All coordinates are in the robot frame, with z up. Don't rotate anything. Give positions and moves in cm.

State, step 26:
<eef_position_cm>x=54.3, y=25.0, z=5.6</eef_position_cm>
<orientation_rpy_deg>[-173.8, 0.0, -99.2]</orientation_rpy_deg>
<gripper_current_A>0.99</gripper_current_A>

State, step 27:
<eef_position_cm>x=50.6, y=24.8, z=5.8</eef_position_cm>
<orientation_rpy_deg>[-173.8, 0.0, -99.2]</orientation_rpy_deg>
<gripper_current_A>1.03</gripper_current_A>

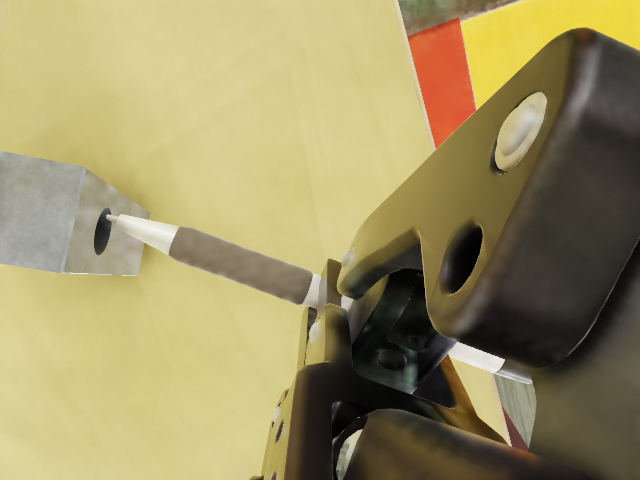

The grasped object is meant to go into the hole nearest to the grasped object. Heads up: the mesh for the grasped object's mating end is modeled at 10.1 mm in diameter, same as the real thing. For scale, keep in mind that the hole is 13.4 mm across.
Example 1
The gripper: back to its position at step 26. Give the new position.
x=54.3, y=25.0, z=5.6
